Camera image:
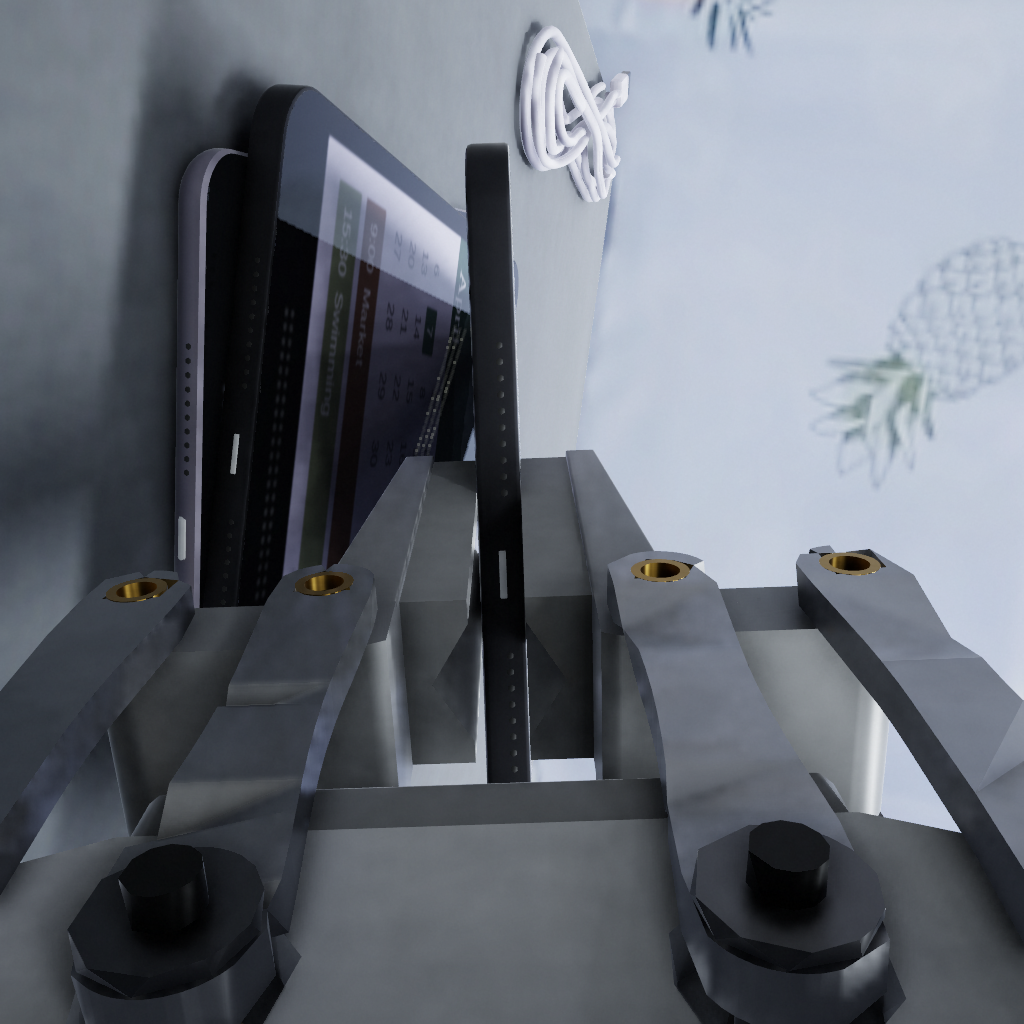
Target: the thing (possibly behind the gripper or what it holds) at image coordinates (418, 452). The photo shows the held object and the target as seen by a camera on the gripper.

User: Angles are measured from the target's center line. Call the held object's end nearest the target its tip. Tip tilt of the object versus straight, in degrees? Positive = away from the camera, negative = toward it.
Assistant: -11°

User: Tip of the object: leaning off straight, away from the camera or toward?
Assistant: Toward

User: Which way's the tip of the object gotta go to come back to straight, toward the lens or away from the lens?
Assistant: Away

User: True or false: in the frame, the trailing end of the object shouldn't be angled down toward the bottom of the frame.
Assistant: False

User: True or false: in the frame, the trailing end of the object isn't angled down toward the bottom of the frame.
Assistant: True

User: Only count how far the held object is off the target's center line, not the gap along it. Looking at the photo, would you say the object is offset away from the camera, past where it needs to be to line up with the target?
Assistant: No

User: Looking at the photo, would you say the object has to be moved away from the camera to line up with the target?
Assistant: Yes

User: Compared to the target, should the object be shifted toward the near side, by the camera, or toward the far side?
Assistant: Toward the far side, 20.0 mm.

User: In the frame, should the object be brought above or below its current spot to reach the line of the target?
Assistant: Above

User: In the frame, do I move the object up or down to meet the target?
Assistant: up
